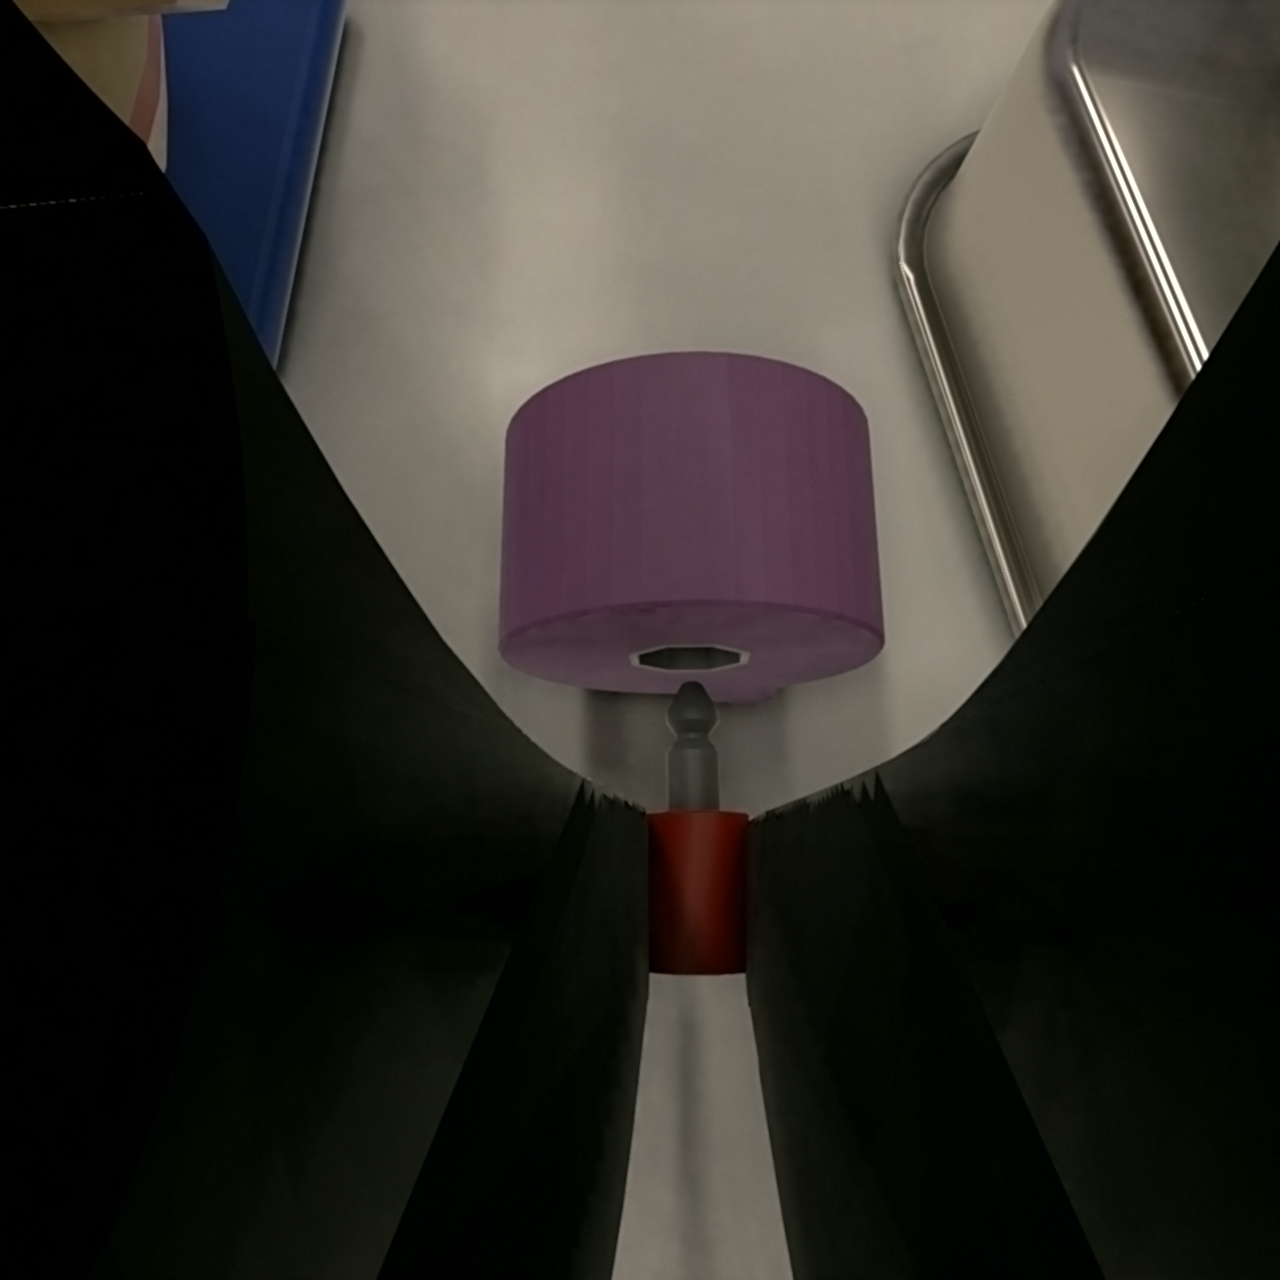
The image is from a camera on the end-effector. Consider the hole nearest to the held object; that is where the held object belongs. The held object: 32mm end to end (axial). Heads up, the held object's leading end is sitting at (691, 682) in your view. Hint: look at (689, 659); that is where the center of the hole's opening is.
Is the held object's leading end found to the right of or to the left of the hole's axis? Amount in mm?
0 mm

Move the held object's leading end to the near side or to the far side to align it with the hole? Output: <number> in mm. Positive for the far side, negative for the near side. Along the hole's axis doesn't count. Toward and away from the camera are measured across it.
4

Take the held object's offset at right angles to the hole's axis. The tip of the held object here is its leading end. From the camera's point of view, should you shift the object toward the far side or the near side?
The far side

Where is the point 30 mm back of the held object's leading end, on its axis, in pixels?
(695, 955)

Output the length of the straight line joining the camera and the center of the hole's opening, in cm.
10.6 cm

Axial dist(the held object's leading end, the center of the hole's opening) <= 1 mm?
no

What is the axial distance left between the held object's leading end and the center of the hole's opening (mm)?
4 mm

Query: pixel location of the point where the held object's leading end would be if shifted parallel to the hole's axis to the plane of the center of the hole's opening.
(691, 651)

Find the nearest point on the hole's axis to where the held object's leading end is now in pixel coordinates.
(689, 689)
